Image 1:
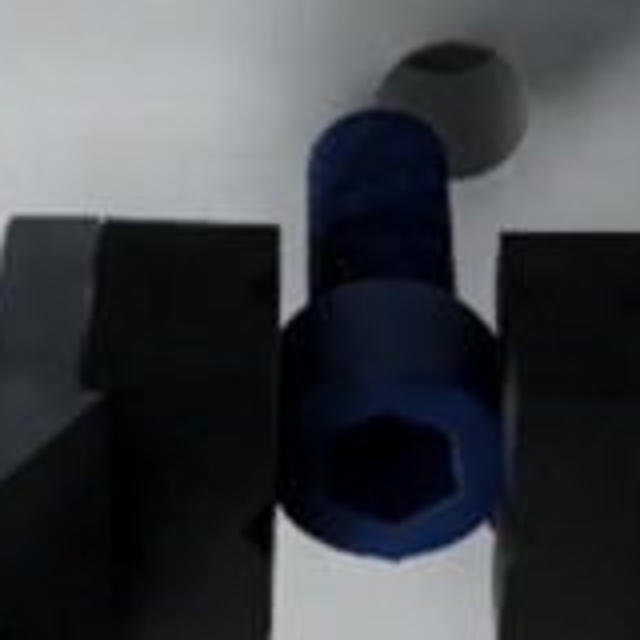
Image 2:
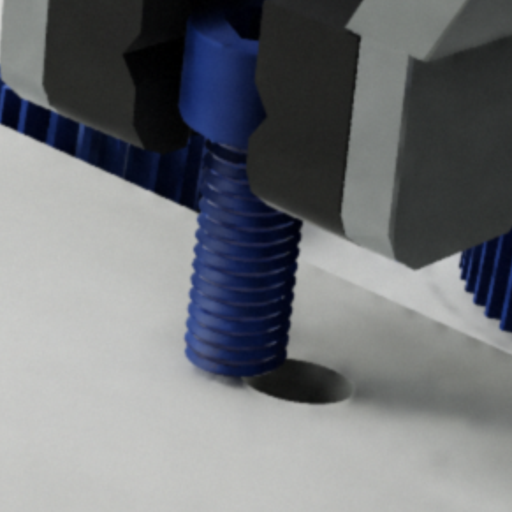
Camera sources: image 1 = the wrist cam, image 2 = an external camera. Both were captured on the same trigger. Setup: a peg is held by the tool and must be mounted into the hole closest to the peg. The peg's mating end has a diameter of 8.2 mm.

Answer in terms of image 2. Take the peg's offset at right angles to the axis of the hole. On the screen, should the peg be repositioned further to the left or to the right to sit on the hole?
It should be repositioned further to the right.
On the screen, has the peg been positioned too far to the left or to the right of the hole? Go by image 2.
It has been positioned too far to the left.
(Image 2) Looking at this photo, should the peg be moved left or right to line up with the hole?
It should be moved right.
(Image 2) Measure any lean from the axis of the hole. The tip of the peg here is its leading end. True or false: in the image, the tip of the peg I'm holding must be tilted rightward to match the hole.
False
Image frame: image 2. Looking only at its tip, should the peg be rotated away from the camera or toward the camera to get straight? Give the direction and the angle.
Toward the camera, 5°
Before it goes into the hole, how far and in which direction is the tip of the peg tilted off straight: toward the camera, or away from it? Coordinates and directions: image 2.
5° away from the camera
